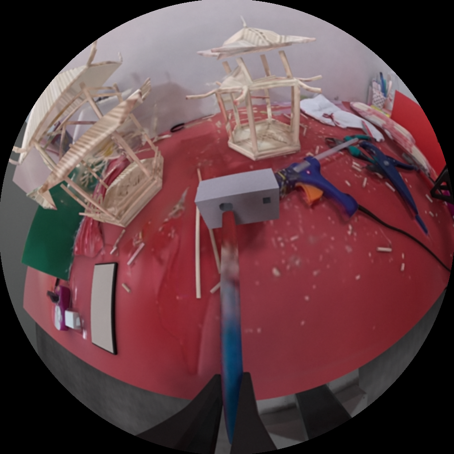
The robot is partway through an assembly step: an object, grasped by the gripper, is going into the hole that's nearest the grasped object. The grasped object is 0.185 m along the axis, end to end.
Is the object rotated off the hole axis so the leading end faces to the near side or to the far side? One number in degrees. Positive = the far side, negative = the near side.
-5
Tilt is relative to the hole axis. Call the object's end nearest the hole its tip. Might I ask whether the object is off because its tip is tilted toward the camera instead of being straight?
Yes
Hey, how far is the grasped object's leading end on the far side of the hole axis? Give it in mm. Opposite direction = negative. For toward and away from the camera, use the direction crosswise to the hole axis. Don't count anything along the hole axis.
4.5
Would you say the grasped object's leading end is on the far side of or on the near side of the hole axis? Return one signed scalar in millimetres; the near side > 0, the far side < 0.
-4.5
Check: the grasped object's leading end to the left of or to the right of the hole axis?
Right
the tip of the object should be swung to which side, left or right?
right
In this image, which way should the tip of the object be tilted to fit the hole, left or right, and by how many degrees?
Right, 3 degrees
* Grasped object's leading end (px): (228,214)
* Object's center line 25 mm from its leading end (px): (229,239)
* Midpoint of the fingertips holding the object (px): (233,377)
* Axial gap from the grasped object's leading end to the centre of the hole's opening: 4.2 mm
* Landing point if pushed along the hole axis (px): (228,210)
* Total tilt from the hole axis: 6°
